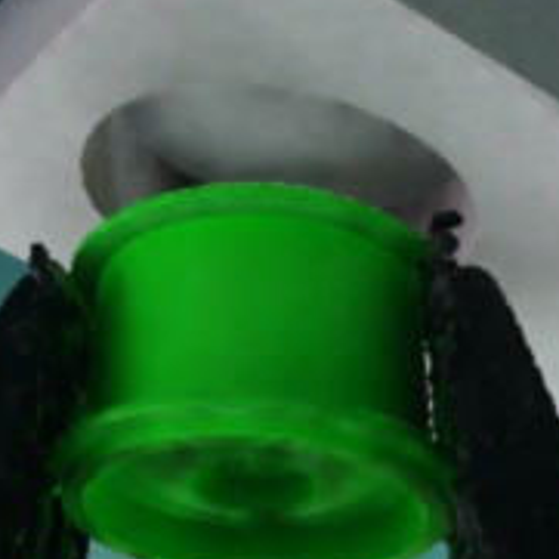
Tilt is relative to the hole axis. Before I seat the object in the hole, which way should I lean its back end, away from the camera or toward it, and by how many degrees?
Away from the camera, by 2.4 degrees.

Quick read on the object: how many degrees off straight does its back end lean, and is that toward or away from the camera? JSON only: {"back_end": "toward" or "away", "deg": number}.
{"back_end": "toward", "deg": 2.4}

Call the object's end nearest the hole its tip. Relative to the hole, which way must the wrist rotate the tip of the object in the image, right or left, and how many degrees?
Right, 8.3 degrees

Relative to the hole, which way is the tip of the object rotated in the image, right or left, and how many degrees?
Left, 8.3 degrees
